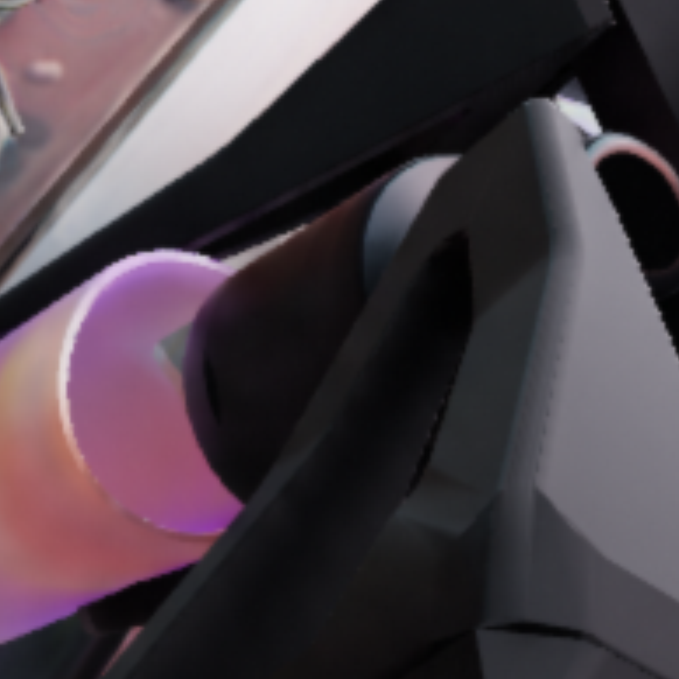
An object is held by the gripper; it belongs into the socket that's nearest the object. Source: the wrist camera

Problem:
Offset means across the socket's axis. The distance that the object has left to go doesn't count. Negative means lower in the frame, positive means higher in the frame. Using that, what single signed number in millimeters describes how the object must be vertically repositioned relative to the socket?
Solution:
+5.2 mm
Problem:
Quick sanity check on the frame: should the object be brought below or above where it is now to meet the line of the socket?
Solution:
Above
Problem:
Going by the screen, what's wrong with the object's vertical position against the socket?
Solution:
It's low
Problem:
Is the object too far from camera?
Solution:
Yes
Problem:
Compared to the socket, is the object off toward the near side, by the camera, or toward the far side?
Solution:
Toward the far side, 3.4 mm.
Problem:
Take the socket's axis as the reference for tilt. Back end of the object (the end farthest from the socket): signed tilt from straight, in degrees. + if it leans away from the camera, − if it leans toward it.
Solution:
2°
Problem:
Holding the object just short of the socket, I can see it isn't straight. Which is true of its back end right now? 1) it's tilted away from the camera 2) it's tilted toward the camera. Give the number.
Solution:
1
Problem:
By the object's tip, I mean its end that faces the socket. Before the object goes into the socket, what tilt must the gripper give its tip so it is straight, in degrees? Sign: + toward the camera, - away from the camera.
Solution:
-2°
